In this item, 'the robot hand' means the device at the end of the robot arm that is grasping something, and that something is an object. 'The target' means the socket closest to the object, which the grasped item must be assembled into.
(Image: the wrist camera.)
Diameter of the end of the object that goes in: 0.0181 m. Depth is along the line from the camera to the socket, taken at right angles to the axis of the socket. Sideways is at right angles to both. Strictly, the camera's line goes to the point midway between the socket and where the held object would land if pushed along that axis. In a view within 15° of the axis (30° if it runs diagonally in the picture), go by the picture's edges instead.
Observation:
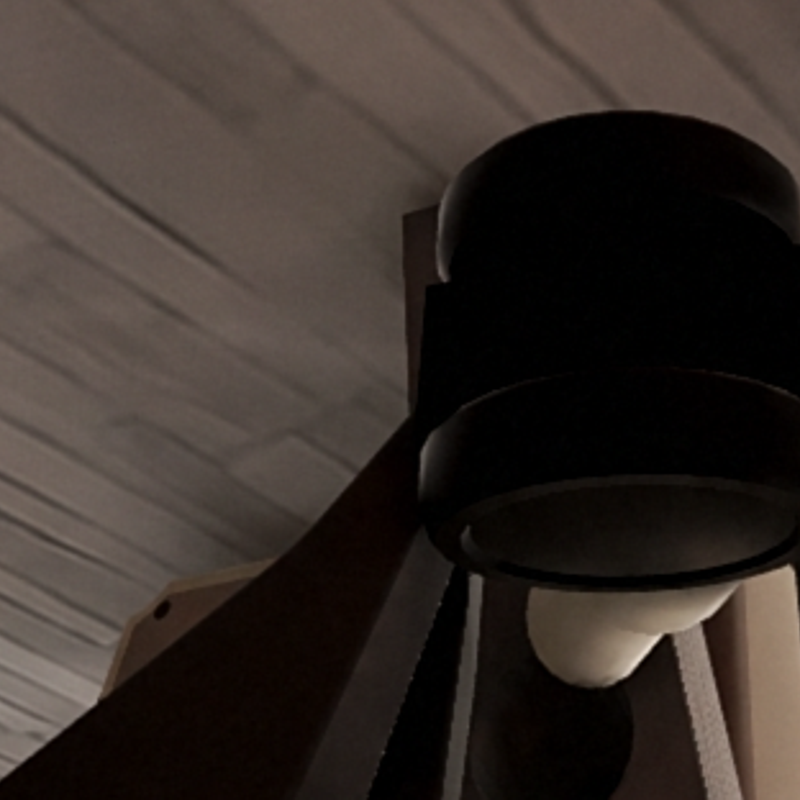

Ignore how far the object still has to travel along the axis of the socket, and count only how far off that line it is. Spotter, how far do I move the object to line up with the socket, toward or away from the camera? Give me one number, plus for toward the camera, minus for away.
+7 mm

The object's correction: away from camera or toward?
Toward the camera.

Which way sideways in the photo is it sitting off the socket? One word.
right

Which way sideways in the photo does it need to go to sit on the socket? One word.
left

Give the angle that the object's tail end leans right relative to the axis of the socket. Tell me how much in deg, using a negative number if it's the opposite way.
12

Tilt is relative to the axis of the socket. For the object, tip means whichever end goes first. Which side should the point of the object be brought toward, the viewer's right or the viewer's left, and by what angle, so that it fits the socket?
The viewer's right, 12°

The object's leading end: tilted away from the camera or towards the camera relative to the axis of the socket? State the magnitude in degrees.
away, 24°

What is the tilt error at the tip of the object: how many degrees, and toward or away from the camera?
24° away from the camera

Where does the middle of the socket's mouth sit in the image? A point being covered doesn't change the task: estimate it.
(551, 736)

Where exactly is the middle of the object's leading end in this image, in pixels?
(589, 616)

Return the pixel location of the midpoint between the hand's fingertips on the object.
(635, 415)

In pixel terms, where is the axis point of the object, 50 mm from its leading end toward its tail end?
(672, 482)

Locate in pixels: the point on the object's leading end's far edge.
(562, 553)

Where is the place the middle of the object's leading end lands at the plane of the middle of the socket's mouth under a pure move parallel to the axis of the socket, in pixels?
(596, 632)
